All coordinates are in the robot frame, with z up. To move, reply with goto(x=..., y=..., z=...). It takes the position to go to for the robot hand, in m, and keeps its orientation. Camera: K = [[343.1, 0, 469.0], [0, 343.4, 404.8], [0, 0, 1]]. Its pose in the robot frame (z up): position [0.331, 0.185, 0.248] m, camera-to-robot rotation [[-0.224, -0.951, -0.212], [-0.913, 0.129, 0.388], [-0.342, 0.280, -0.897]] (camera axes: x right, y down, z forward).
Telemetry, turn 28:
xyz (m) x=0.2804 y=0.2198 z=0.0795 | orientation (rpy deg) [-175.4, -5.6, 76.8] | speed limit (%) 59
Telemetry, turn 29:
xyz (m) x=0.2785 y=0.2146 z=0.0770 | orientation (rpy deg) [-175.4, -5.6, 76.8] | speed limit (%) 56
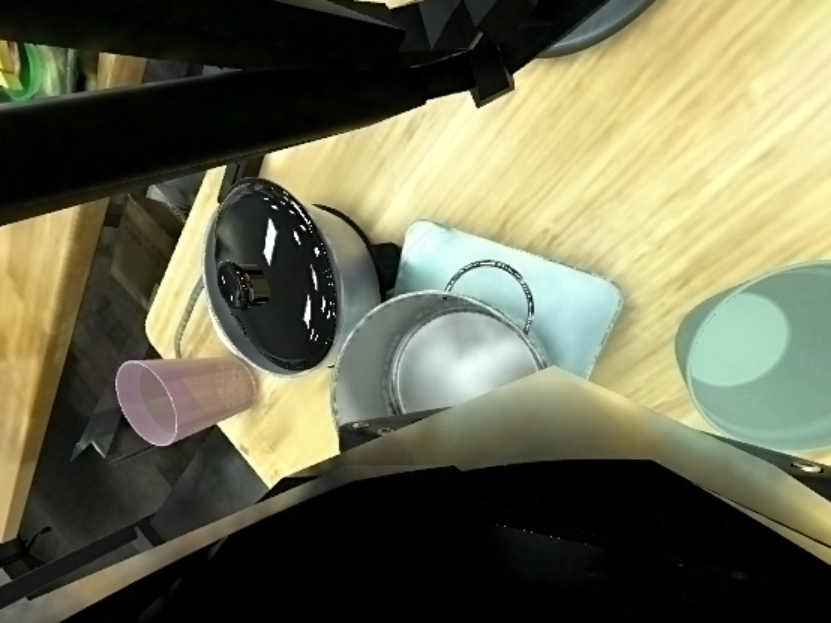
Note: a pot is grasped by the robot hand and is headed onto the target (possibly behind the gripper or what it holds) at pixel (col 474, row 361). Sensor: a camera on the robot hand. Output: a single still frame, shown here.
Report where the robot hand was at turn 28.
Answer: x=0.2804 y=0.2198 z=0.0795
